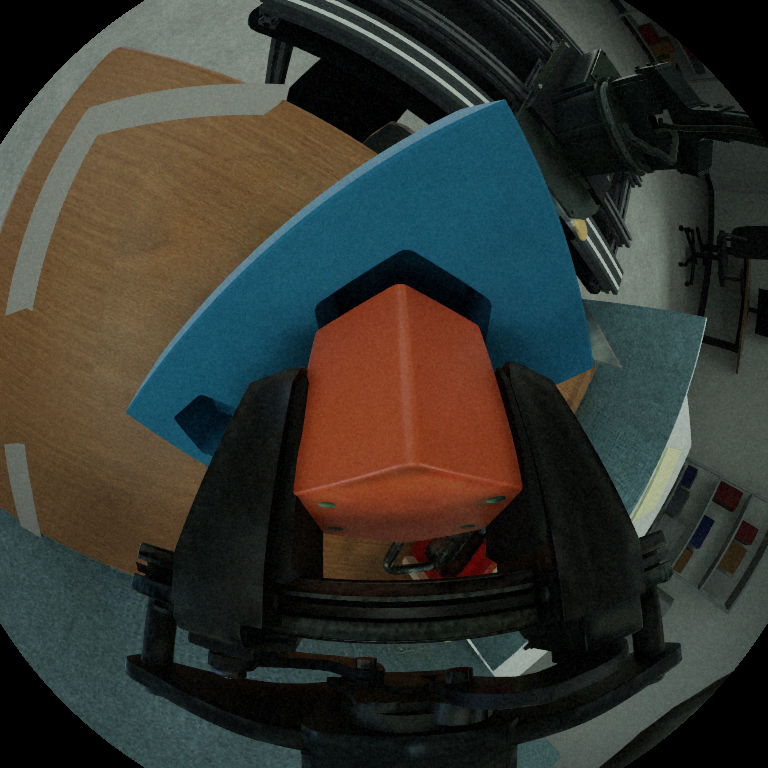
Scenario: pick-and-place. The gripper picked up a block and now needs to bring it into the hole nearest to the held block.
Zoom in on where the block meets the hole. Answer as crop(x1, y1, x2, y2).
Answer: crop(170, 230, 590, 650)
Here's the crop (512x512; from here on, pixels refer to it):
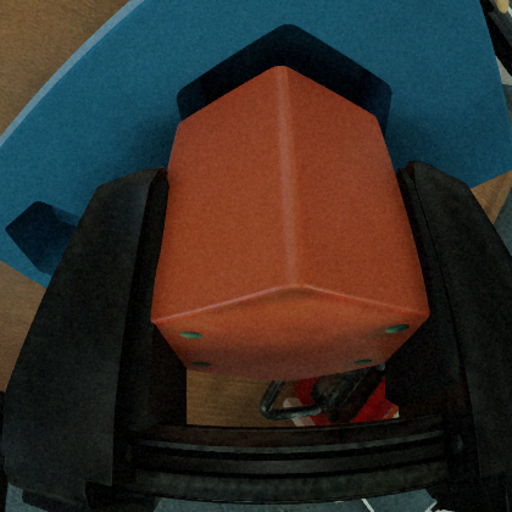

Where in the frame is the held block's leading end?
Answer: (281, 159)

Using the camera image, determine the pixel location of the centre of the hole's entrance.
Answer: (288, 136)

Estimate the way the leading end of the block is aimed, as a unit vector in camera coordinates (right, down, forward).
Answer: [0.00, -0.76, 0.65]

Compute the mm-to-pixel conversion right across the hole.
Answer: 5.0

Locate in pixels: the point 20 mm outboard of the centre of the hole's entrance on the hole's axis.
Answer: (294, 213)

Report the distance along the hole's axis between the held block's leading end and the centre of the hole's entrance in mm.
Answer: 2.0 mm

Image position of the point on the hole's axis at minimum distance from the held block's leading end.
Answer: (289, 142)

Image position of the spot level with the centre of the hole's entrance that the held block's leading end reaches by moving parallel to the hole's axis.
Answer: (280, 153)

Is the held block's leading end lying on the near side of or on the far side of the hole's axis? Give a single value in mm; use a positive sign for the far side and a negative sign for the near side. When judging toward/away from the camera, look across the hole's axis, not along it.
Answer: 4.3

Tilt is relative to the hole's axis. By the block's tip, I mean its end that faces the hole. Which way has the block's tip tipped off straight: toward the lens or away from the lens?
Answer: Toward the lens, by 3.5°.

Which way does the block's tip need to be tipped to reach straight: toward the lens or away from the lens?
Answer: Away from the lens, by 3.5°.

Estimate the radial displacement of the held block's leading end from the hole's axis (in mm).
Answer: 4.7
